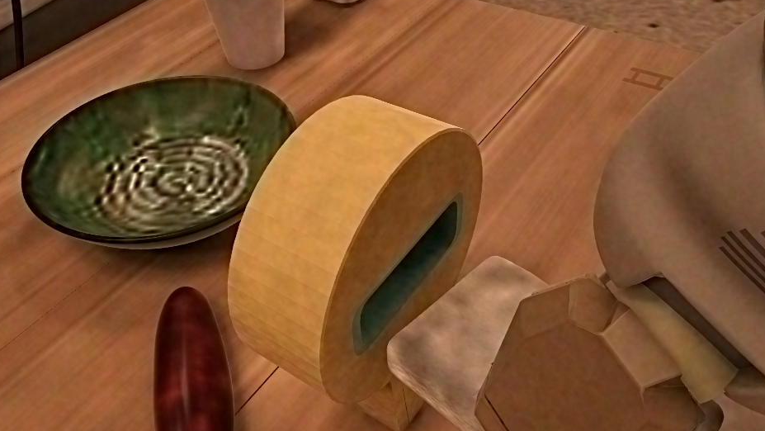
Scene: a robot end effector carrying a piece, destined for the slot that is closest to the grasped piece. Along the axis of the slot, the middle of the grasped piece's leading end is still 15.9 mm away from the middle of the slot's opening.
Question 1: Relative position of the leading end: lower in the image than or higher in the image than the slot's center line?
lower
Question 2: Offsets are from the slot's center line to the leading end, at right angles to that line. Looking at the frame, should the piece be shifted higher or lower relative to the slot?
Higher
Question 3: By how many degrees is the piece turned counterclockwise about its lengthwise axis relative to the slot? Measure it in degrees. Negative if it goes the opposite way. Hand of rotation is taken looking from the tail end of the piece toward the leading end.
+2
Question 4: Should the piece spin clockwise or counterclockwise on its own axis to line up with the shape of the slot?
clockwise
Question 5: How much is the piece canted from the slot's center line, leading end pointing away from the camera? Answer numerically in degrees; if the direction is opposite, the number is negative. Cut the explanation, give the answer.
+6
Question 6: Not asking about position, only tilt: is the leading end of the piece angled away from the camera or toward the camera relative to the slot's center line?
away
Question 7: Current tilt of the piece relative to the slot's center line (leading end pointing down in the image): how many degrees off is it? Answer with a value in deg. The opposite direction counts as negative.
-10
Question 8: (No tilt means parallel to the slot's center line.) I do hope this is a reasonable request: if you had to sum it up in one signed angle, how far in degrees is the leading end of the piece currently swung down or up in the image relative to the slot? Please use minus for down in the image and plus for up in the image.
+10°
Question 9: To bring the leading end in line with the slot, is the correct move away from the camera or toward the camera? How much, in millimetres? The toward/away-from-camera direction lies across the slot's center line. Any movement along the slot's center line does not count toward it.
toward, 7 mm
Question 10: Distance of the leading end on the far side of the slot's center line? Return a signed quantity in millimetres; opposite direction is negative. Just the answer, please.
+7
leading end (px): (440, 305)
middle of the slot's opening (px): (412, 270)
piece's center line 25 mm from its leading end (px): (486, 339)
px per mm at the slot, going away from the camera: 0.8
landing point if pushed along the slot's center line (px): (409, 290)
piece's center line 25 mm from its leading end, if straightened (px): (493, 331)
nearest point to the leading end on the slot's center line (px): (444, 285)
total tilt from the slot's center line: 11 degrees
